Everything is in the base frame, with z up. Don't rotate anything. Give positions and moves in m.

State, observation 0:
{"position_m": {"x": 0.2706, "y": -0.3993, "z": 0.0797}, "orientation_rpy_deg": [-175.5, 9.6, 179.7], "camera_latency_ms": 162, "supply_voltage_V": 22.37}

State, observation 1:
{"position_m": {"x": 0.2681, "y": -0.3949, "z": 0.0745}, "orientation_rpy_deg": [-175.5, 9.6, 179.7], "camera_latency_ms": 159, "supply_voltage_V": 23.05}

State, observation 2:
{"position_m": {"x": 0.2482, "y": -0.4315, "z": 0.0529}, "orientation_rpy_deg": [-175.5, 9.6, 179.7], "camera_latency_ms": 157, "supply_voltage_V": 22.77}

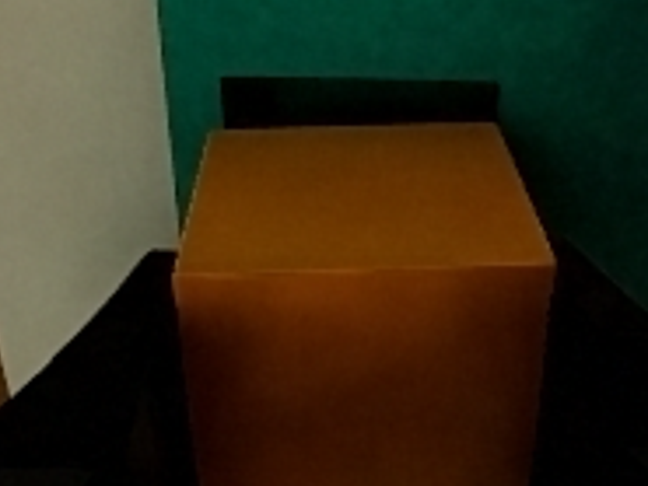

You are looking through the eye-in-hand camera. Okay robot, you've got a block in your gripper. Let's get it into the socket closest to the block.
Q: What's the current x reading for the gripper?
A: 0.2482 m

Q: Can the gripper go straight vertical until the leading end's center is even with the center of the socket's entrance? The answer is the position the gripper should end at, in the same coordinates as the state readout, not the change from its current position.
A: {"x": 0.2482, "y": -0.4315, "z": 0.0457}
